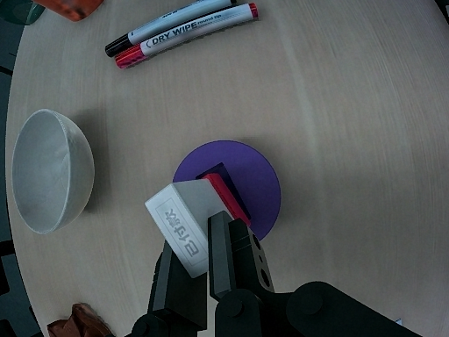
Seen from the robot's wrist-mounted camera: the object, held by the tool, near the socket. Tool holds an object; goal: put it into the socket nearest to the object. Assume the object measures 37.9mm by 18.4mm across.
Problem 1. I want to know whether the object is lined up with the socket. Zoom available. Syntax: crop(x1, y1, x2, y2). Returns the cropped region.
crop(160, 140, 310, 290)
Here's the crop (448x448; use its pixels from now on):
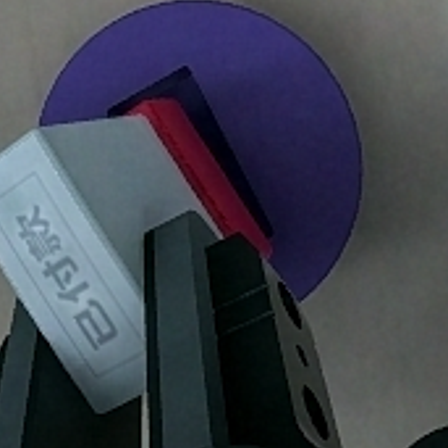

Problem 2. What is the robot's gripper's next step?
Turn the object 6° clockwise, as seen from its rear end. Move the object 4.9 mm toward the top of the picture. Then guide it straight in.

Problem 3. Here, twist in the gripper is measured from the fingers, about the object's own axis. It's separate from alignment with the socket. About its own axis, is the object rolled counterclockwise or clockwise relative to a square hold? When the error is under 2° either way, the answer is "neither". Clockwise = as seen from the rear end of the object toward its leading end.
counterclockwise

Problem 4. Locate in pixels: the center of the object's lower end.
x=188, y=196

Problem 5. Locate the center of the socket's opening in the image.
x=188, y=171

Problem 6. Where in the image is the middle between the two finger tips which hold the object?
x=142, y=326

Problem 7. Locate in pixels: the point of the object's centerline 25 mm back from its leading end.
x=156, y=217

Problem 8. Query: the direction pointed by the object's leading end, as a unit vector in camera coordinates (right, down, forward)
[0.22, 0.00, 0.98]

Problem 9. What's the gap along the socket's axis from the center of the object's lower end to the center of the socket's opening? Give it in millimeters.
Can't tell exactly from nearly end-on: about 0 to 15 mm. A look from the side would settle it.

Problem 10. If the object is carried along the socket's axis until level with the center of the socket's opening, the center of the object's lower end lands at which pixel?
x=192, y=194

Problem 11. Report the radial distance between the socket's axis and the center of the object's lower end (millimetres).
5.0
